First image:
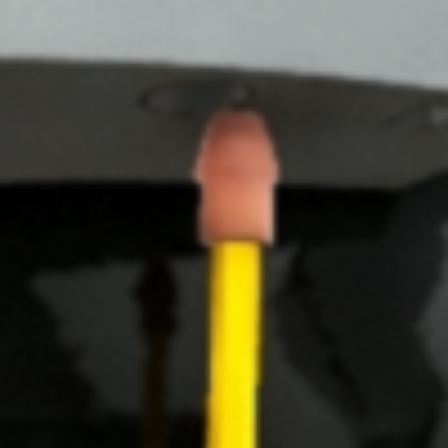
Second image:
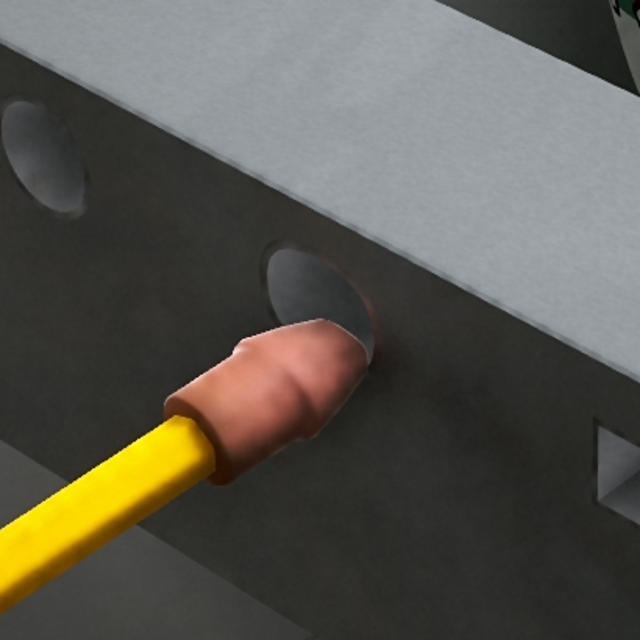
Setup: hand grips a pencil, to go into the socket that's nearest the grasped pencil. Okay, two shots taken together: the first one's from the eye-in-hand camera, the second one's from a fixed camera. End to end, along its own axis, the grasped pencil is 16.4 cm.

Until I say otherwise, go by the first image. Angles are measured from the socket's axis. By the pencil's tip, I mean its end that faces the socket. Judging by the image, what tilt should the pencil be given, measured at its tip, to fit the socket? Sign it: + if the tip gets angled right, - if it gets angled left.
-7°
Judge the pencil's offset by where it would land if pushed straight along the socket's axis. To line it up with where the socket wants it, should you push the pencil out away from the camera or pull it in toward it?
Pull in
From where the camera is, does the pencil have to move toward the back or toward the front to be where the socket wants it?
front
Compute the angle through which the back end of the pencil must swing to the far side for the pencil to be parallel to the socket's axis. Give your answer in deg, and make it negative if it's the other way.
-3
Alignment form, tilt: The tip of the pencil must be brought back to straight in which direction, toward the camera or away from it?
The tip must be brought back 3° away from the camera.
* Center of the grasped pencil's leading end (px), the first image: [236, 113]
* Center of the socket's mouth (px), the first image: [197, 98]
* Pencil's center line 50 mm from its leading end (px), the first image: [232, 412]
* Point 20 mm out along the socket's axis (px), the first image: [210, 214]
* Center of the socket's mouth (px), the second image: [320, 310]
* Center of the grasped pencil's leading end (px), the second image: [347, 342]
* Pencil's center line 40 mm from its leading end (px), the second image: [69, 526]
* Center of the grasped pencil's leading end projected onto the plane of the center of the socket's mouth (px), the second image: [363, 332]
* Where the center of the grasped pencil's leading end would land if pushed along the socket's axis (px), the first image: [235, 99]
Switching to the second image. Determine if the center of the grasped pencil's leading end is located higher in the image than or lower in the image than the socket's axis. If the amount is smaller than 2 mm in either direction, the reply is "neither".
Lower
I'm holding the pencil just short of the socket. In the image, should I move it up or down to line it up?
up
